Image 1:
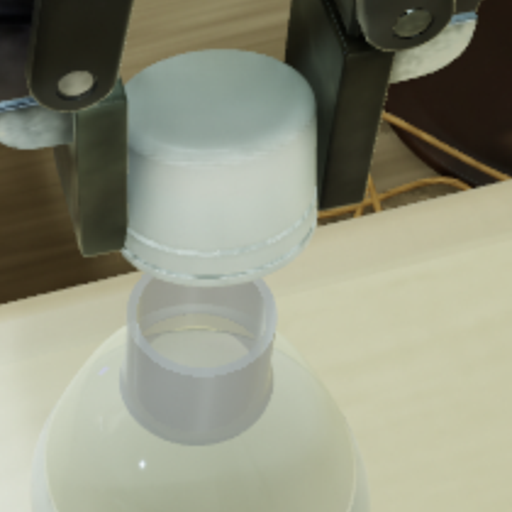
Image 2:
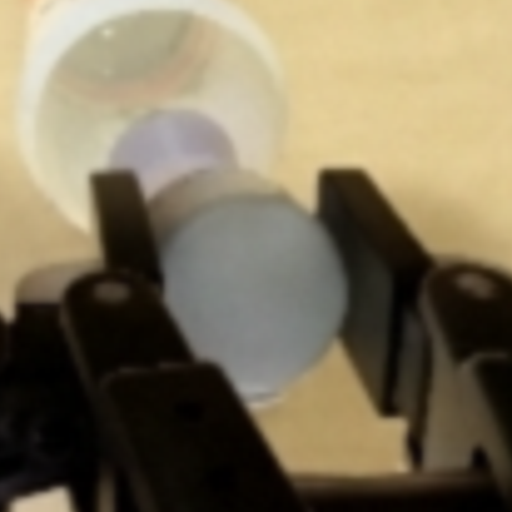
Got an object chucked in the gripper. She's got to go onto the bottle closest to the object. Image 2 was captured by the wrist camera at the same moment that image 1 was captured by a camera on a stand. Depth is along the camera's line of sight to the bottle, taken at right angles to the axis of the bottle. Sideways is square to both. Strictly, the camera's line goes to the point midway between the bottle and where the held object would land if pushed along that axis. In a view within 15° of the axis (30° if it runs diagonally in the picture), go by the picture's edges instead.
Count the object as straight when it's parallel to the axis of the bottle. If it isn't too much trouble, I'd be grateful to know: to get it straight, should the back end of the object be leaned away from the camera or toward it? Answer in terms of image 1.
Toward

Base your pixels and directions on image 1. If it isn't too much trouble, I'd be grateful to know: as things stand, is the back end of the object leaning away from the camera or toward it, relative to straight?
Away

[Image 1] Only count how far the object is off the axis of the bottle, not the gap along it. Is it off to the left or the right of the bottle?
right

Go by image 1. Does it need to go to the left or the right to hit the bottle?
left

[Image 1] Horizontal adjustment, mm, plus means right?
-1.3 mm

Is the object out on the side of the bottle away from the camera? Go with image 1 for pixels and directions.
Yes

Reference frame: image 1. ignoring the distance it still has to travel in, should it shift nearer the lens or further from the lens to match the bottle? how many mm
nearer the lens, 1.8 mm

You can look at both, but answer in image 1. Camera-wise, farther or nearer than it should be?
Farther

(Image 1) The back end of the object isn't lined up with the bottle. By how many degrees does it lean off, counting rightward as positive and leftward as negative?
-4°

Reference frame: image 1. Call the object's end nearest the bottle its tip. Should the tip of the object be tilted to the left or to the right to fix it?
The tip should be tilted to the left.
